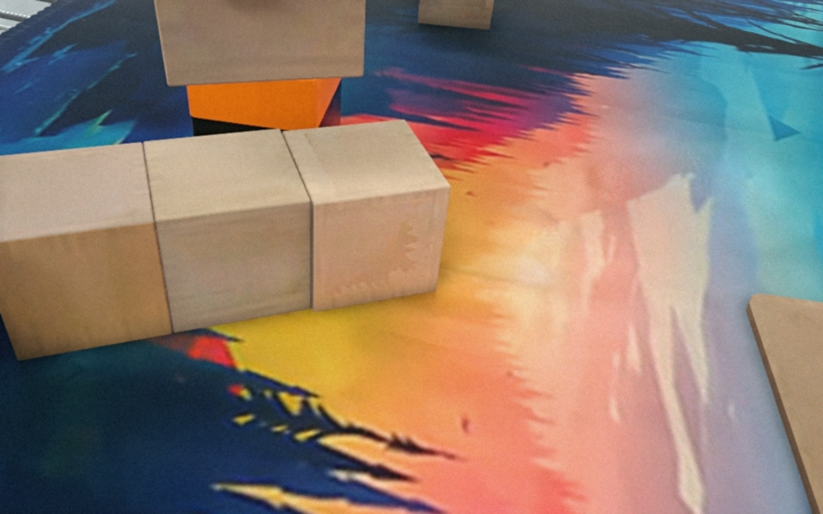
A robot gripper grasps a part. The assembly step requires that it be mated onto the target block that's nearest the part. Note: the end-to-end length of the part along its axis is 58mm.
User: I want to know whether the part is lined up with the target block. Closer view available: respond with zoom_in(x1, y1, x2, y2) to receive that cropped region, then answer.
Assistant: zoom_in(30, 0, 540, 510)
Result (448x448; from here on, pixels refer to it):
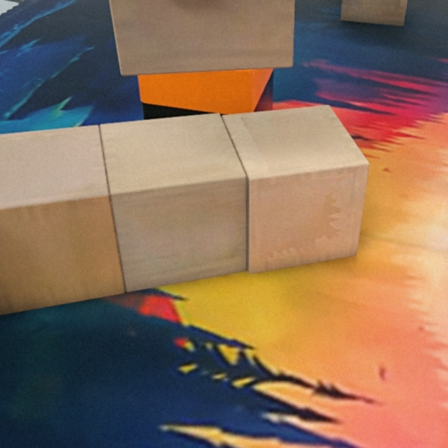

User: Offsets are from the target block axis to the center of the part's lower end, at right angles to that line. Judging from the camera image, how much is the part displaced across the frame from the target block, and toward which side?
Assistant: 16.0 mm toward the right

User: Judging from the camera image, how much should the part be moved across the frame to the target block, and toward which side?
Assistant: 16.0 mm toward the left

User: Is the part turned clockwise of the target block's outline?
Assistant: Yes.

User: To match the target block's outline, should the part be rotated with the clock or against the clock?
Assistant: against

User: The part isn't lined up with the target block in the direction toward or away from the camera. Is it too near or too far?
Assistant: Too near

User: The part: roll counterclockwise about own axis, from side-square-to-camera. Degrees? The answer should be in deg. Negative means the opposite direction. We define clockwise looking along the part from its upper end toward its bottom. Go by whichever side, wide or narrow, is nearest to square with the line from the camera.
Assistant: 4
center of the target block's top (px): (170, 149)
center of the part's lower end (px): (202, 36)
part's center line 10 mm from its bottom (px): (200, 10)
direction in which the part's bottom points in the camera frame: [-0.07, 0.76, 0.64]
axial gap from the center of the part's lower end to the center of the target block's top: 64.9 mm
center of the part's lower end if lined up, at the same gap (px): (158, 11)
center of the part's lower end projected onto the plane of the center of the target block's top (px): (208, 177)
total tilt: 2°
